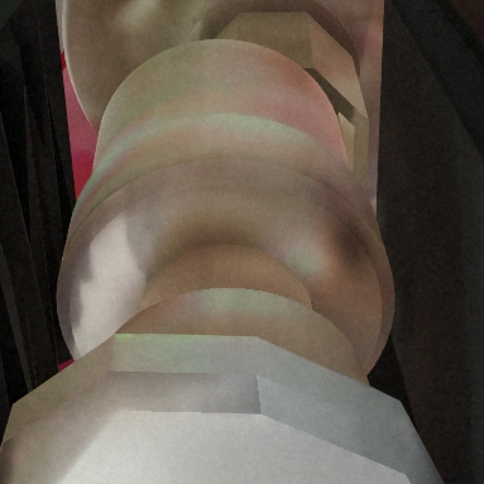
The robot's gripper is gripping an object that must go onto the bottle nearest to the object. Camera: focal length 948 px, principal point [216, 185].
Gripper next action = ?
Swing the object's back end 2° left and 3° to the near side, pivoting on its leading end. Move the object 5 mm right and 1 mm to the far side. Then guide it straight on.
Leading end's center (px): [219, 155]
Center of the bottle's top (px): [273, 159]
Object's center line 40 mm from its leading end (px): [212, 455]
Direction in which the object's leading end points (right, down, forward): [0.01, -0.47, 0.88]
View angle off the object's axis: 26°
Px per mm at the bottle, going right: 10.0
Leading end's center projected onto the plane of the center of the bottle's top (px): [221, 142]
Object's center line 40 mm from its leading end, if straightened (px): [187, 425]
